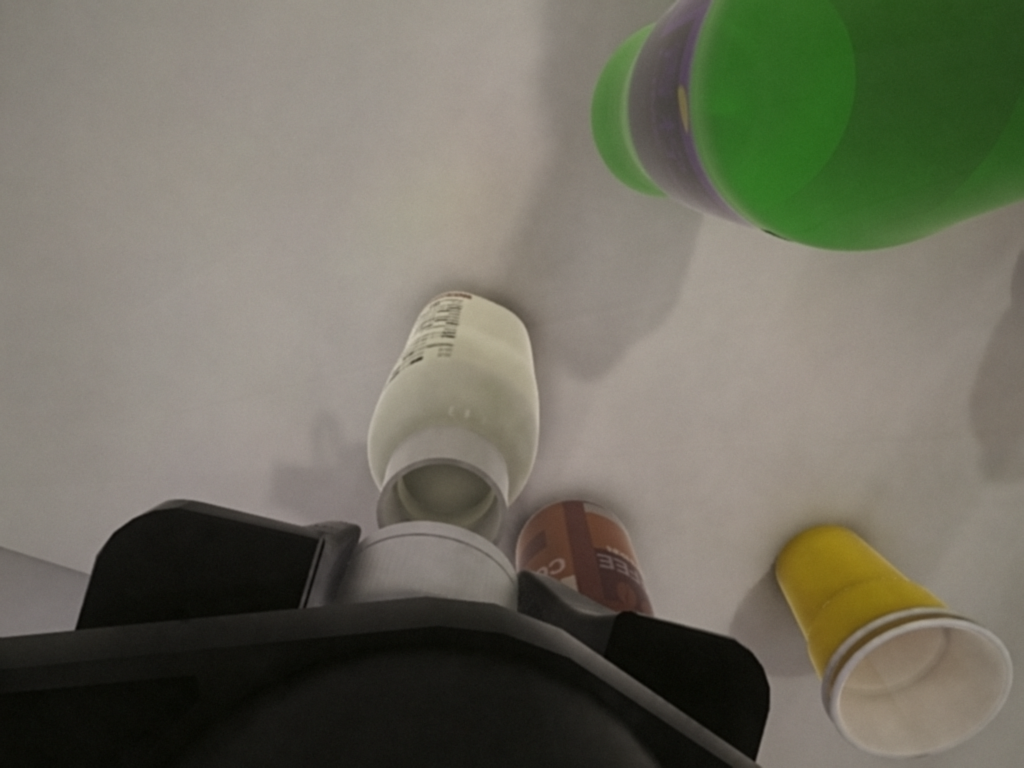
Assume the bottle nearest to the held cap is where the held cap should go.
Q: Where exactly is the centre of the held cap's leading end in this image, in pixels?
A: [431, 585]

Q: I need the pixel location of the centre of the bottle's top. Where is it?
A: [442, 516]

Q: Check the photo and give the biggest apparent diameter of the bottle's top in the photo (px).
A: 132

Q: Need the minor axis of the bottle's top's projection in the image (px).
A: 113

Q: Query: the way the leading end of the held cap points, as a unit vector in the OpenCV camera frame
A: [0.05, -0.52, 0.85]

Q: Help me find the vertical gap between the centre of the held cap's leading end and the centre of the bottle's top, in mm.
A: 21.7

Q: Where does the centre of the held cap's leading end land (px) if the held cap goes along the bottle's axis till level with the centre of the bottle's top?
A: [440, 530]

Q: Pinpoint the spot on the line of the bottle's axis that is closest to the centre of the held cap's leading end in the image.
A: [434, 569]

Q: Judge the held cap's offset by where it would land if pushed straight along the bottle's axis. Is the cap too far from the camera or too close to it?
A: Too far from the camera, by 4.4 mm.

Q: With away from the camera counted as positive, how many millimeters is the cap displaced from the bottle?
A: 4.4 mm

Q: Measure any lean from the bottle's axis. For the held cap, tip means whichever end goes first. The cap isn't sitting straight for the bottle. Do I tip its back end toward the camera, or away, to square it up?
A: Toward

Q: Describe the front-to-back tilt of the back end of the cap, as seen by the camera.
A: Leaning away from the camera
